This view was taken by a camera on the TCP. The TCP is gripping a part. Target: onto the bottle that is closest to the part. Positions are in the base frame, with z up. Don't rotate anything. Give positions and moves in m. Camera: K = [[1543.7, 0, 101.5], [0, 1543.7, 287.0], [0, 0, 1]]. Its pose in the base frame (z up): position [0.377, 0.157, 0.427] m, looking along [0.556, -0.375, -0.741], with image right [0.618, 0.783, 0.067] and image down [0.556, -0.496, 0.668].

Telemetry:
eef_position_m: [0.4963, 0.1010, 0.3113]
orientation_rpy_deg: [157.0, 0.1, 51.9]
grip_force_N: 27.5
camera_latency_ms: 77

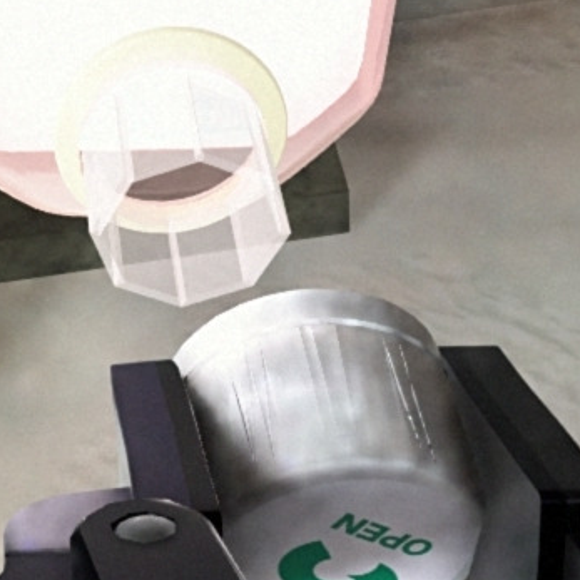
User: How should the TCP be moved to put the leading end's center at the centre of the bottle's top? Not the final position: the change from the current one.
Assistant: [-0.0031, -0.0083, -0.0298]
